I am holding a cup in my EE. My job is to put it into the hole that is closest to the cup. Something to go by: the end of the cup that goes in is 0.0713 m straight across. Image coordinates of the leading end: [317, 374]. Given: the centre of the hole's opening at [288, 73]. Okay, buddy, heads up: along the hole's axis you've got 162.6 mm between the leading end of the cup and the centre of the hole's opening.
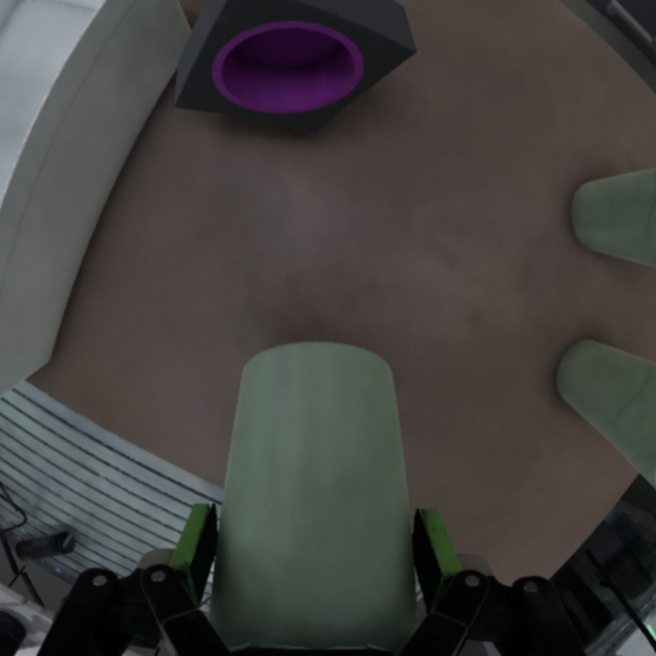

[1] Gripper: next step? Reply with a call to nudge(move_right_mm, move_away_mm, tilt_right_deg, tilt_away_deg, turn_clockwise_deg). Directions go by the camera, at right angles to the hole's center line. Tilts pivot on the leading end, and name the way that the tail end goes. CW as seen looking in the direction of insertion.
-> nudge(-4.7, -0.5, 4, 26, 0)
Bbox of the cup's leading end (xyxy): [244, 339, 391, 400]
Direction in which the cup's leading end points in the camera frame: [0.03, -0.90, 0.43]
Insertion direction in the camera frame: [-0.06, -1.00, -0.01]
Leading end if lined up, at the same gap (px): [307, 375]
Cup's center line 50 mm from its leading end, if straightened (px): [324, 482]
